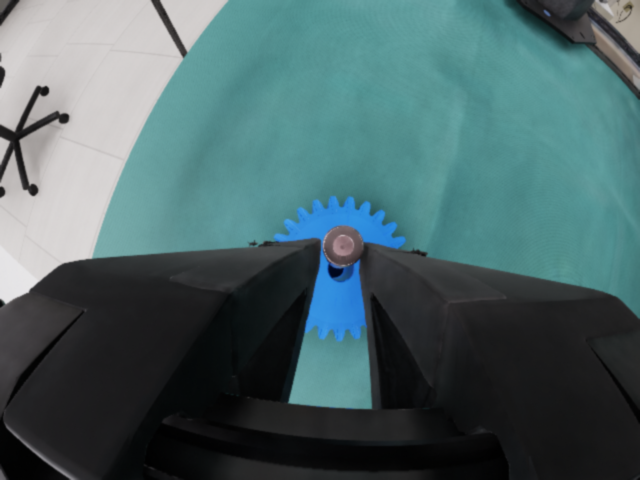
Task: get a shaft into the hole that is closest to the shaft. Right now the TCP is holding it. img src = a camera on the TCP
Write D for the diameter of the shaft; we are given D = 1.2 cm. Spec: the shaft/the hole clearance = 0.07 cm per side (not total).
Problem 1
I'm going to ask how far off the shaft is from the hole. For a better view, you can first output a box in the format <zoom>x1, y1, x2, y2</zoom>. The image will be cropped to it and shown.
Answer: <zoom>290, 200, 390, 300</zoom>
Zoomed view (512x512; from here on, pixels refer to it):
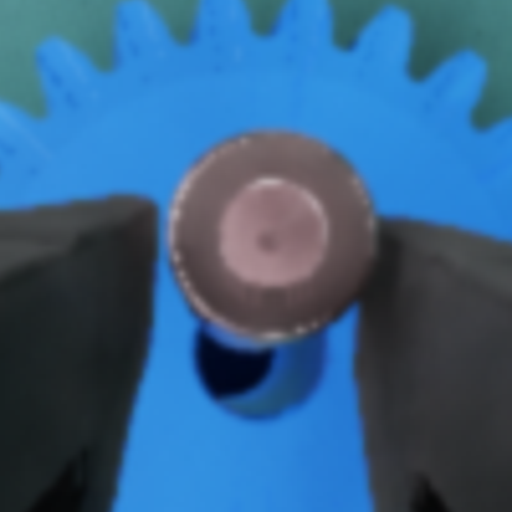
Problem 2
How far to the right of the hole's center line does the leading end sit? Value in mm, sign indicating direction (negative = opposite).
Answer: -3.7
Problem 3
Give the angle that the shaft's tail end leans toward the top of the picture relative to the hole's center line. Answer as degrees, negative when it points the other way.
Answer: 1
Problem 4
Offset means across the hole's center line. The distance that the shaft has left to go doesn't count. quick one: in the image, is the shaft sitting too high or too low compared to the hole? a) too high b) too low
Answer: a
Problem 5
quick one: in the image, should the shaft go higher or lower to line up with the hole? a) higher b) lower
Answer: b
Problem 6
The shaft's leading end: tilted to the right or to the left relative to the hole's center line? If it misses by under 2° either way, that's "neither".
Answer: right
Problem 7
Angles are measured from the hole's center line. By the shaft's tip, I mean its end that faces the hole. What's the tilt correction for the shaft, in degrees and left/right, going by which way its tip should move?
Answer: 5° left
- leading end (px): [252, 282]
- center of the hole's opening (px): [261, 351]
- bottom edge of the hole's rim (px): [261, 415]
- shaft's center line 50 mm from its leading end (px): [272, 234]
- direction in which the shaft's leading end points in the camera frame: [0.04, 0.10, 0.99]
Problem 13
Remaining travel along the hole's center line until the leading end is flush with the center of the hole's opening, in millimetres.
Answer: Hard to tell from nearly end-on: probably 12 to 29 mm. A side view would help.
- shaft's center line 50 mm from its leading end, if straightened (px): [345, 249]
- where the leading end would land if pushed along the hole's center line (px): [226, 291]
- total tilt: 5°
